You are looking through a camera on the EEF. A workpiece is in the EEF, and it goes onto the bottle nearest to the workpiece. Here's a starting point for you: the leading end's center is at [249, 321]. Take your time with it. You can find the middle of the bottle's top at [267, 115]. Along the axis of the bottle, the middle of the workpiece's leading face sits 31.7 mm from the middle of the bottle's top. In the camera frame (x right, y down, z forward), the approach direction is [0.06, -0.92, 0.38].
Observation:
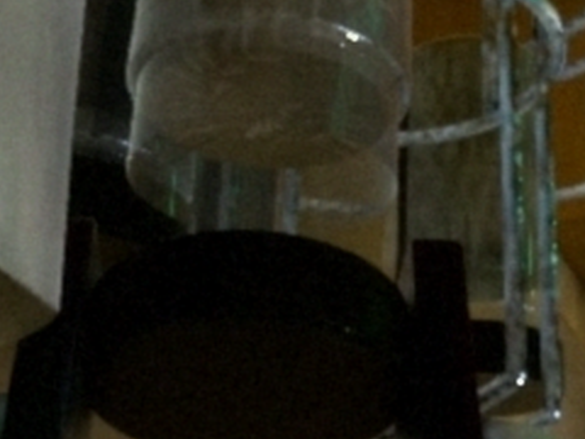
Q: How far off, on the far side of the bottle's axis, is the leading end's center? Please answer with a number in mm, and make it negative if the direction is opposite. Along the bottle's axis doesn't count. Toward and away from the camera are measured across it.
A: 3.1

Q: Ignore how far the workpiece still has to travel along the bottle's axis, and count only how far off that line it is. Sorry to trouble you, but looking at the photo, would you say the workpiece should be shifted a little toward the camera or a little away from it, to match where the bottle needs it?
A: toward

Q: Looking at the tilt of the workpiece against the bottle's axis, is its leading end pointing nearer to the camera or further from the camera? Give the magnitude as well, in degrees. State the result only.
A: 13° further

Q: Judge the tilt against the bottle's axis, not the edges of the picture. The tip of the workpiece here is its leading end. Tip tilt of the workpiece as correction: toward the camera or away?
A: As correction, the tip should be tilted 13° toward the camera.

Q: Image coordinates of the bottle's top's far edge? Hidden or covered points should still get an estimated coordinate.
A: [262, 169]

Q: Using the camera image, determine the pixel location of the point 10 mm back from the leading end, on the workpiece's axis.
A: [246, 384]

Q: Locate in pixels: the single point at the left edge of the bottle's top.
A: [143, 105]

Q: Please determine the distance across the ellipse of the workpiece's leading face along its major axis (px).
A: 321

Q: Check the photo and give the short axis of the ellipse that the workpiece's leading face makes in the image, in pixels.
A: 165

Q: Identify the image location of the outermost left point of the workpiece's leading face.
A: [89, 313]

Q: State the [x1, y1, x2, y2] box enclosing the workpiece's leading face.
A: [88, 227, 409, 394]

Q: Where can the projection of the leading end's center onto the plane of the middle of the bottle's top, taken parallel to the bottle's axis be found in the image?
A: [264, 124]

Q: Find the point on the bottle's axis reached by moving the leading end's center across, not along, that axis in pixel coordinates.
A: [252, 314]

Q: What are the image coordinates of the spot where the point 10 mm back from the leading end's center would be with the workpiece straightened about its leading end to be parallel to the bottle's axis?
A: [244, 389]
